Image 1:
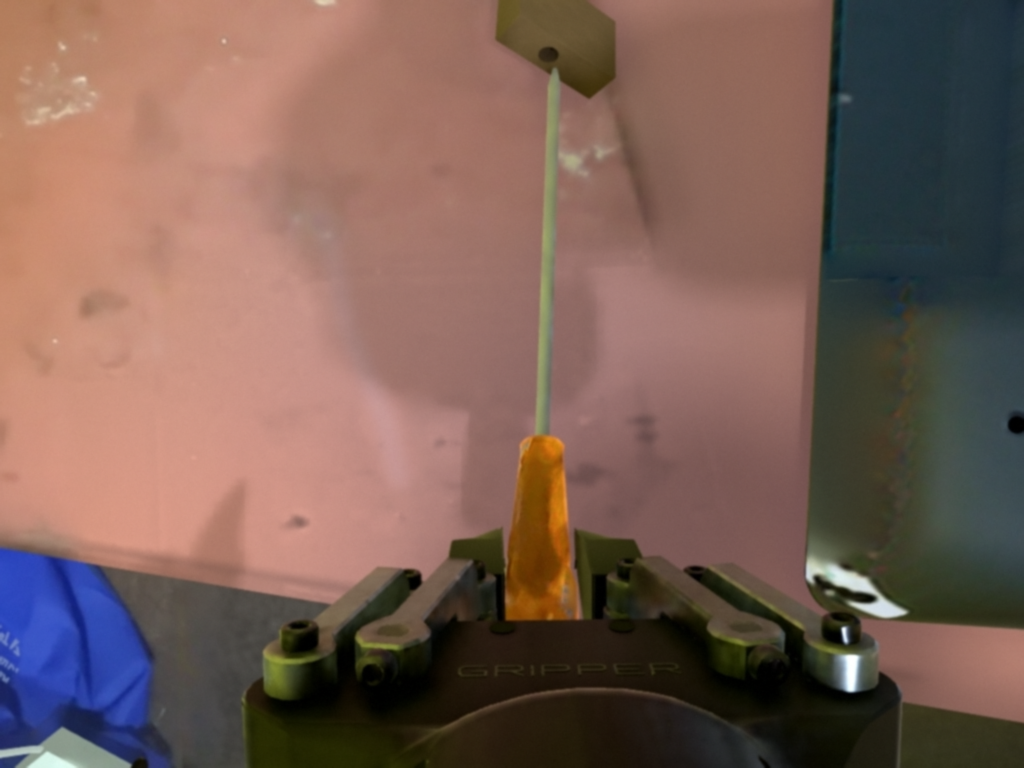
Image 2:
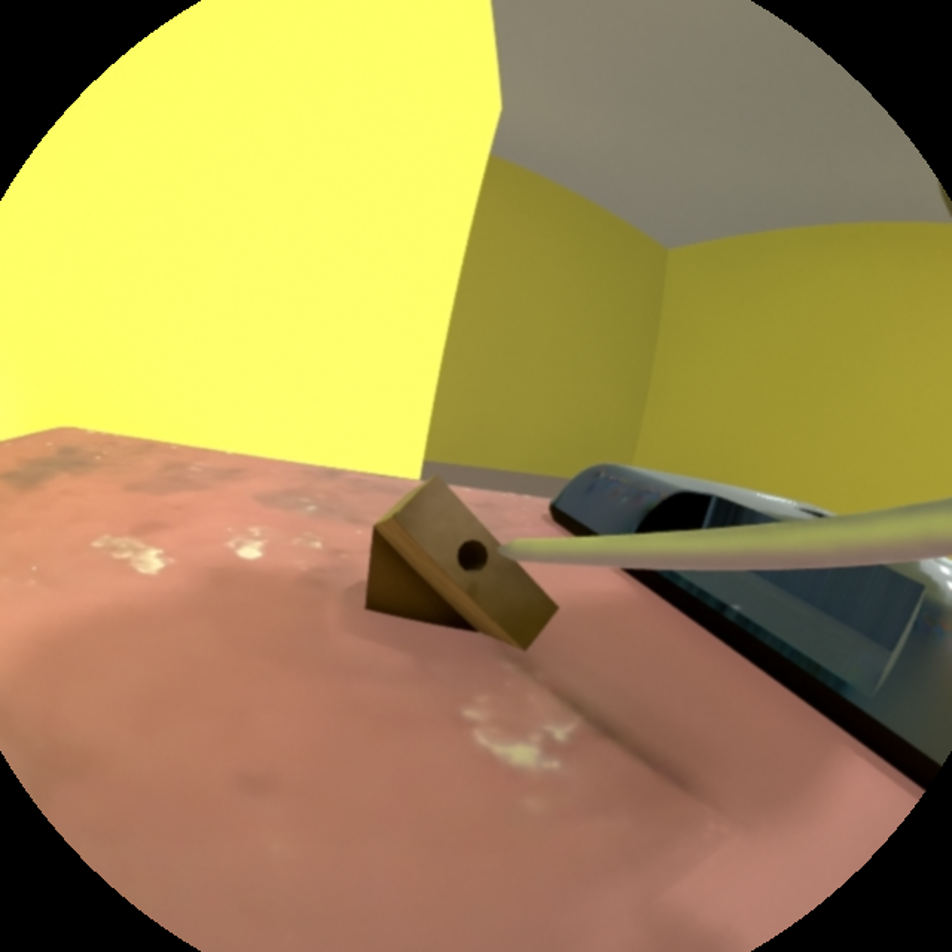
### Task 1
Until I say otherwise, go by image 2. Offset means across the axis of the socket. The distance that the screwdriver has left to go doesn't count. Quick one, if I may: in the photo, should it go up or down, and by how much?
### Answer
Down, 1 mm
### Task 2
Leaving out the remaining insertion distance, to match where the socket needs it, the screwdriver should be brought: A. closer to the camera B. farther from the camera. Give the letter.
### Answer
A
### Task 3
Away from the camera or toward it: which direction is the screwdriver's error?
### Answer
Away from the camera.
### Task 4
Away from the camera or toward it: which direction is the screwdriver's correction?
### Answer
Toward the camera.
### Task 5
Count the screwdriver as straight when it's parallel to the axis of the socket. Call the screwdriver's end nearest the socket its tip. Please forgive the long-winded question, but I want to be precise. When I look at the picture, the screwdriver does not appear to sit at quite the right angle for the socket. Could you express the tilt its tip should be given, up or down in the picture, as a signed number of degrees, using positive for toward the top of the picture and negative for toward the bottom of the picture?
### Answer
-2°
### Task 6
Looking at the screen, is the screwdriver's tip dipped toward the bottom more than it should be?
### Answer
No
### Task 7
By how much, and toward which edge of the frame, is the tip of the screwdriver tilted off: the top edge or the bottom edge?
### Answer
2° toward the top edge
